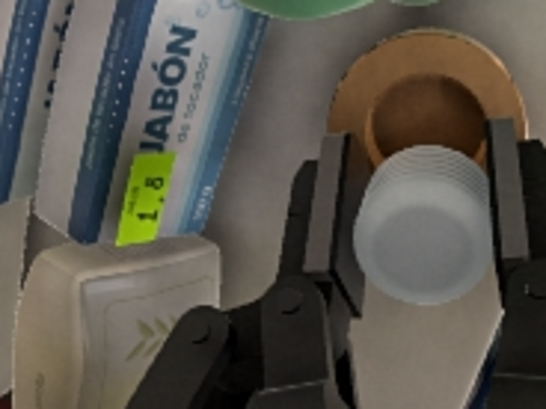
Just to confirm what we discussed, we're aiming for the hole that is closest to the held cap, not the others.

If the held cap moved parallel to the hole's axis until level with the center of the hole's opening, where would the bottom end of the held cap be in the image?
(432, 186)
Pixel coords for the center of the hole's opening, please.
(426, 133)
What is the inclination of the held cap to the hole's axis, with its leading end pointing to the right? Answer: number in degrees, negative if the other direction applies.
3
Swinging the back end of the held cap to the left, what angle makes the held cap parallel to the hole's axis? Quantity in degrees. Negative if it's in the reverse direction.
-3
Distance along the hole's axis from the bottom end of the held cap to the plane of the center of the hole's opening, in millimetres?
Can't tell exactly when looking along the axis: about 7 to 26 mm. A look from the side would settle it.
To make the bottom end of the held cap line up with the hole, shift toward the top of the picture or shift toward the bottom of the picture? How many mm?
14 mm up
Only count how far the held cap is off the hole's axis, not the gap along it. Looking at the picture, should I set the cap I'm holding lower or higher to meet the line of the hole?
higher
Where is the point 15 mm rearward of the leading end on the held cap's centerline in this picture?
(424, 233)
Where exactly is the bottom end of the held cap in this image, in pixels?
(429, 206)
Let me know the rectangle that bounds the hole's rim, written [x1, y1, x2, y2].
[365, 72, 488, 193]
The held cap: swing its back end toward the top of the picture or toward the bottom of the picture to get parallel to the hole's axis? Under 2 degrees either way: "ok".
up
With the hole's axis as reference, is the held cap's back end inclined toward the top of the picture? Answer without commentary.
no
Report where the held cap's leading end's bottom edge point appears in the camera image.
(430, 263)
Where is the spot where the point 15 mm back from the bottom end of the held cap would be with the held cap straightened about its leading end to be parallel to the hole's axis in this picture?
(427, 227)
